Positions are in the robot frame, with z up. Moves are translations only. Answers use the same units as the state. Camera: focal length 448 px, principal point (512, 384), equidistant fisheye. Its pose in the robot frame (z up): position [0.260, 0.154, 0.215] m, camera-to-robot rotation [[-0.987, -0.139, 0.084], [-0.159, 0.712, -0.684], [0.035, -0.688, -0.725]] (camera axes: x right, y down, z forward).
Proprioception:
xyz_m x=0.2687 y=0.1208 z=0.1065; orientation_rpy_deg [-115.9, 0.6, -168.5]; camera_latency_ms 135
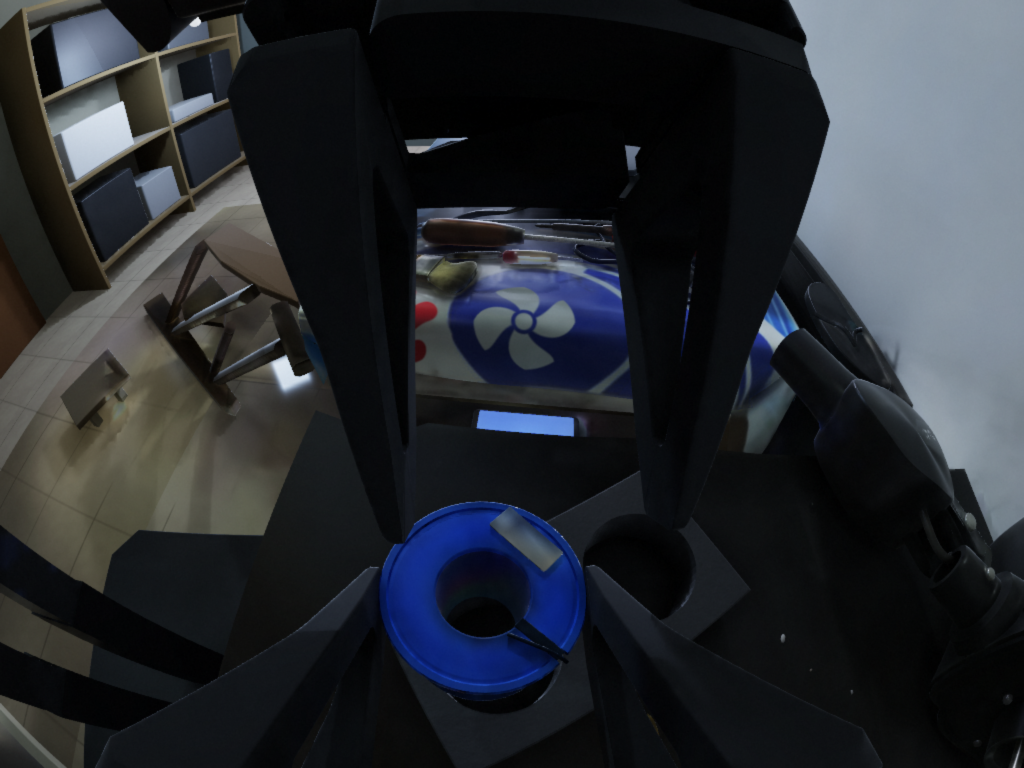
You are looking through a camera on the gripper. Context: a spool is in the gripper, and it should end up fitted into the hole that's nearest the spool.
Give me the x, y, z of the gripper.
x=0.2687 y=0.1208 z=0.1065
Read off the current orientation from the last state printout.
[-115.9, 0.6, -168.5]
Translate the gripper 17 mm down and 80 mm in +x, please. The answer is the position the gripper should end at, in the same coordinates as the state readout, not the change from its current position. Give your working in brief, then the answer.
Now at x=0.2687 y=0.1208 z=0.1065
Move by x=0.0800 y=0.0000 z=-0.0170
x: 0.2687 + 0.0800 = 0.3487
y: 0.1208 + 0.0000 = 0.1208
z: 0.1065 - 0.0170 = 0.0895
Answer: x=0.3487 y=0.1208 z=0.0895
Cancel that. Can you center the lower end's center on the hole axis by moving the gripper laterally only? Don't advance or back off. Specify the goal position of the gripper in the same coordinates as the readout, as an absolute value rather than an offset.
x=0.2637 y=0.1206 z=0.1065
